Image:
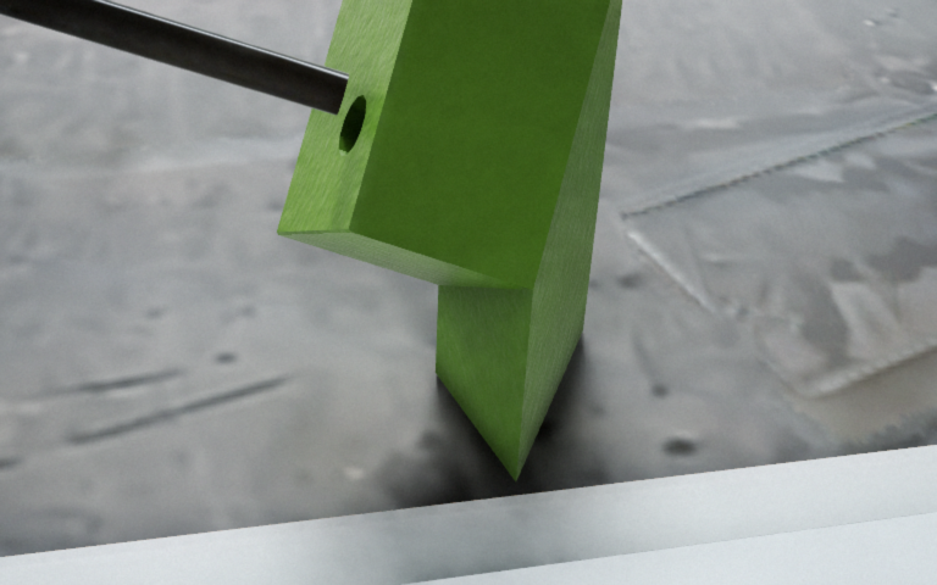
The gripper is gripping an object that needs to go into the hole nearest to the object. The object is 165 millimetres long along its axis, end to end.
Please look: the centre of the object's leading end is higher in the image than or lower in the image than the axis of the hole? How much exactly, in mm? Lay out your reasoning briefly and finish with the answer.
Leading end at (342, 94), hole at (352, 125)
Gap along the axis ≈ 3.5 mm
Pushed straight in, it lands at (362, 102)
Its miss has a component of 25.8 px up in the image
Scale that way ≈ 6.31 px/mm
Offset = 25.8 / 6.31 = 4.1 mm
Final answer: 4.1 mm higher
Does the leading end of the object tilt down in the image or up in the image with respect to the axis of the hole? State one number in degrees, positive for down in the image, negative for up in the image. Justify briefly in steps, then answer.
Leading end at (342, 94)
30 mm back along its center line: (154, 37)
If it were straight, that would be at (159, 28)
The difference has a component of 9.8 px down in the image
At about 6.64 px/mm, that's 9.8 / 6.64 = 1.5 mm
Its tail end leans asin(1.5 / 30) = 3° that way, so its leading end points up in the image
Final answer: -3
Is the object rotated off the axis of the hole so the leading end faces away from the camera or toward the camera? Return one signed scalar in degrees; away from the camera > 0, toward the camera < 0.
-13
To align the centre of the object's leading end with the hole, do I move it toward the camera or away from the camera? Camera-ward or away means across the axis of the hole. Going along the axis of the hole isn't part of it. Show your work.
Leading end at (342, 94), hole at (352, 125)
Gap along the axis ≈ 3.5 mm
Pushed straight in, it lands at (362, 102)
Its miss has a component of 2.4 px toward the camera
Scale that way ≈ 1.85 px/mm
Offset = 2.4 / 1.85 = 1.3 mm
Final answer: away
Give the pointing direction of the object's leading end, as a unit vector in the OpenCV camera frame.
[0.95, 0.27, 0.18]
